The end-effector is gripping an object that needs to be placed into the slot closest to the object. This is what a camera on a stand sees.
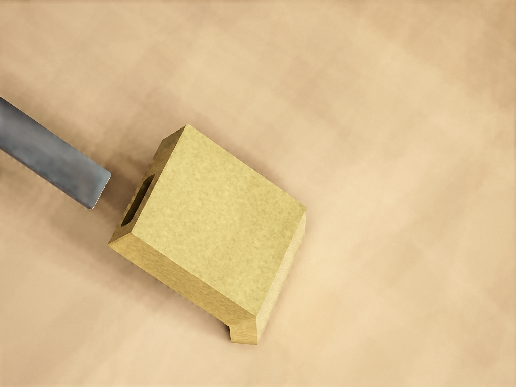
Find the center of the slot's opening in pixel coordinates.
(137, 200)
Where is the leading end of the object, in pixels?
(101, 192)
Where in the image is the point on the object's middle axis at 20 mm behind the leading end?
(45, 153)
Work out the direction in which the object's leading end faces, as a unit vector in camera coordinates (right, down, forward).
[0.78, 0.55, 0.31]
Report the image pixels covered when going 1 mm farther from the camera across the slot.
0.9
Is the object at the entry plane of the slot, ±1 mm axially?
No
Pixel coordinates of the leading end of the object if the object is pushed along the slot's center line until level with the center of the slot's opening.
(123, 207)
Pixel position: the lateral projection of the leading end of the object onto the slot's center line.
(115, 185)
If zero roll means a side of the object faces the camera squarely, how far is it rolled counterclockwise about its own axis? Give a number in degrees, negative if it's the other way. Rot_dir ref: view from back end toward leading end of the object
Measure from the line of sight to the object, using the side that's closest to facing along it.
+23
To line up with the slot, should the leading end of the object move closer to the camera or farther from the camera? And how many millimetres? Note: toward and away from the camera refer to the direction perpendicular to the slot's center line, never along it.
9.2 mm closer
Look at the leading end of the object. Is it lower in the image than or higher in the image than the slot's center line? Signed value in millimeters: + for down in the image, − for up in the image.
+3.9
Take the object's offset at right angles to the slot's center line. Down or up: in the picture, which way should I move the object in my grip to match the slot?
up
